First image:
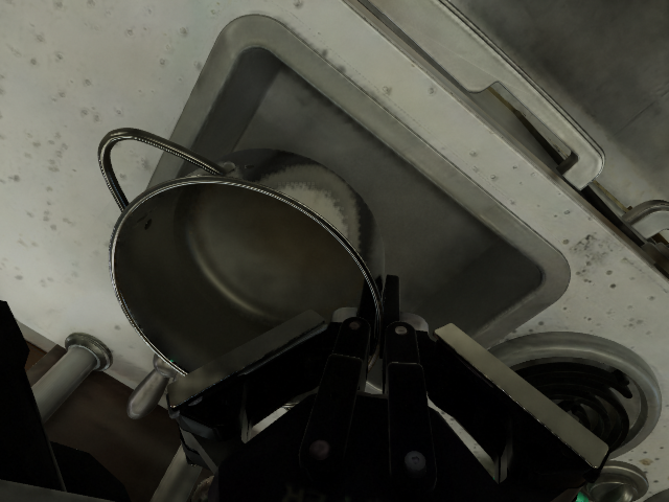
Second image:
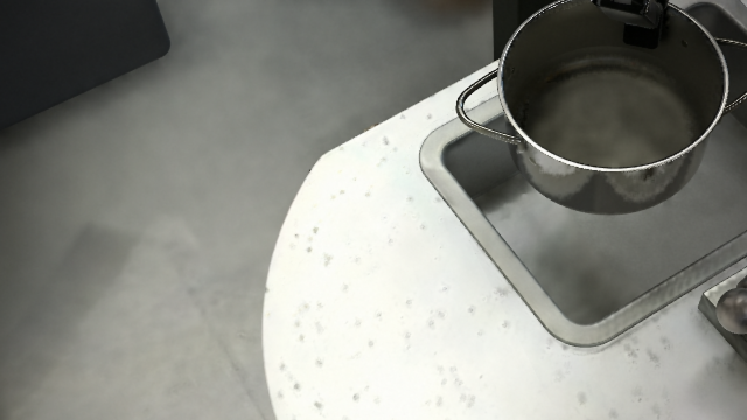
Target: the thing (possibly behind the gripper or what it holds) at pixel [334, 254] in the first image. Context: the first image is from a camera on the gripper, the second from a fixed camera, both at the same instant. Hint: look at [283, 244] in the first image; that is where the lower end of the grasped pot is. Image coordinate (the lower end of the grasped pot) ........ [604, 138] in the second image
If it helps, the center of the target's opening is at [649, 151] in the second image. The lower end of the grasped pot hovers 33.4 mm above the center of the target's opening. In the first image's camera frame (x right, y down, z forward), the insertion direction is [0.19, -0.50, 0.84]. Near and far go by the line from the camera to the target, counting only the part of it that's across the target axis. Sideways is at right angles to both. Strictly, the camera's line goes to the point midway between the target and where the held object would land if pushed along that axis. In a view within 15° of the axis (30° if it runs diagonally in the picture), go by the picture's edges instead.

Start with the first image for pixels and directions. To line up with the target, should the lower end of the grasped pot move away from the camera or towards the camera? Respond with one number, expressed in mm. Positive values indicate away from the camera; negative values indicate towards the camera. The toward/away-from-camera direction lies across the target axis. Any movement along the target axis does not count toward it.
13.1
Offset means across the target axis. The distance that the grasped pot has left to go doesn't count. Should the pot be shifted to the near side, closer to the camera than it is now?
No
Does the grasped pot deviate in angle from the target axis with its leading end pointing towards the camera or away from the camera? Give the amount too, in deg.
Towards, 1 degree
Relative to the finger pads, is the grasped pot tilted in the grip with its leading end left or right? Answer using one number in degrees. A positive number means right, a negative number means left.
4
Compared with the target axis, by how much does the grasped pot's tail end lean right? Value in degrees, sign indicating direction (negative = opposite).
-1
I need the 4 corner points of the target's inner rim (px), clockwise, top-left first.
[248, 34], [553, 279], [388, 396], [146, 234]
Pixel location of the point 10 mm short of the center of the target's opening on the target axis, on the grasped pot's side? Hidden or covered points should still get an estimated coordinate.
[331, 262]
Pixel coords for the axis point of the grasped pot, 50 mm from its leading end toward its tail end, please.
[251, 296]
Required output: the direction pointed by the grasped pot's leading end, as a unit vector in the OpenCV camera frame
[0.21, -0.51, 0.84]
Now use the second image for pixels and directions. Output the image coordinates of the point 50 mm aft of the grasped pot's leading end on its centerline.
[610, 88]
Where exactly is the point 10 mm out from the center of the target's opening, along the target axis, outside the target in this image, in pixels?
[651, 142]
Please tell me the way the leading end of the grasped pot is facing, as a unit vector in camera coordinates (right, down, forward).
[0.10, 0.52, 0.85]
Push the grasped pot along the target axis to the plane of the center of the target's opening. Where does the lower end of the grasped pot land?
[601, 169]
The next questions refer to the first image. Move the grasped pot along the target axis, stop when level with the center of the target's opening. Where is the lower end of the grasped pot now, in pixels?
[299, 219]
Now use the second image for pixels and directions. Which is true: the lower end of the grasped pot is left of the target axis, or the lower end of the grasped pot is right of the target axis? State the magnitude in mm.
Left, 28.0 mm
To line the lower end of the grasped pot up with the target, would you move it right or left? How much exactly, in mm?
Right, 28.0 mm
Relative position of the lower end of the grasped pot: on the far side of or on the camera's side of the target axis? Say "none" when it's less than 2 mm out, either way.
Camera's side
